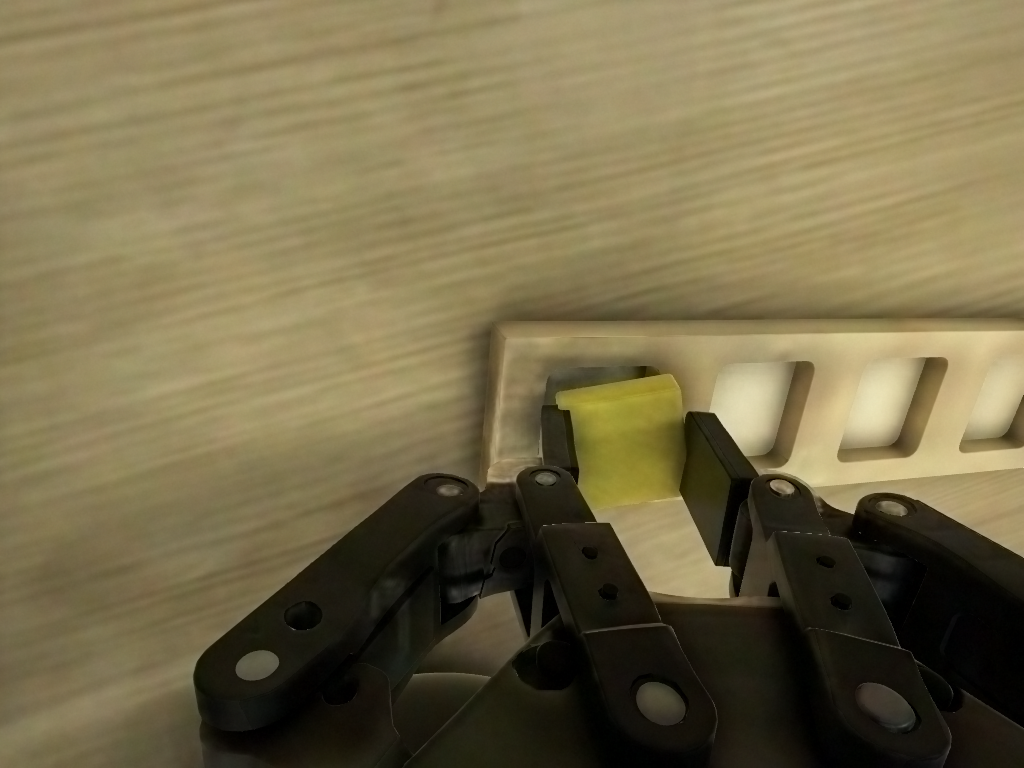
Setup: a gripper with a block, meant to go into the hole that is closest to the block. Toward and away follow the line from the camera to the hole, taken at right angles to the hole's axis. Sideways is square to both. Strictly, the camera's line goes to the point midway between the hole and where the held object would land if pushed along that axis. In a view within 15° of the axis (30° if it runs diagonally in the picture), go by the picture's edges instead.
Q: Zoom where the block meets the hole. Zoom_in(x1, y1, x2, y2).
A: zoom_in(490, 310, 740, 560)
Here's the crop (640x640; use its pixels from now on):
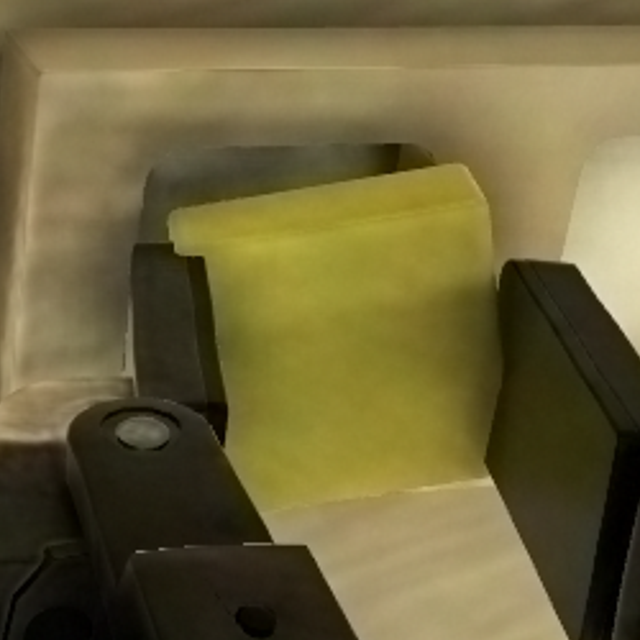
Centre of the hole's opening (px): (276, 301)
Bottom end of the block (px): (332, 318)
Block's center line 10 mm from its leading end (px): (347, 364)
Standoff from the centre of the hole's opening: 7.8 mm
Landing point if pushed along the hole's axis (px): (302, 285)

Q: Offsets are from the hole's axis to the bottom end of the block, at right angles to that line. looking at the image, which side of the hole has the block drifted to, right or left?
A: right

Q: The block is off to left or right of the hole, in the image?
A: Right

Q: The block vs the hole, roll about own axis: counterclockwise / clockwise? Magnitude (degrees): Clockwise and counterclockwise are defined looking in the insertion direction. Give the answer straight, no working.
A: Counterclockwise, 15.5°

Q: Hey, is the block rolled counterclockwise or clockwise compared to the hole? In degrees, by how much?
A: Counterclockwise, 15.5°

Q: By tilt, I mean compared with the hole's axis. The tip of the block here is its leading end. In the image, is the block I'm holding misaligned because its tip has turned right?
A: Yes

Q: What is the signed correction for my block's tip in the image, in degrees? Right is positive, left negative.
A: -11.4°

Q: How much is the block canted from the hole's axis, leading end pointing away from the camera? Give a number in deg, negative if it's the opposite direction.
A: 11.8

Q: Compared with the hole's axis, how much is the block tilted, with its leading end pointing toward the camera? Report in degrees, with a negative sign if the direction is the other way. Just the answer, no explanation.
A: -11.8

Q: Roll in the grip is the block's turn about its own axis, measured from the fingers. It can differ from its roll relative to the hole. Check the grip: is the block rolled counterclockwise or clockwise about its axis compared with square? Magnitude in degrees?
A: Counterclockwise, 12.7°
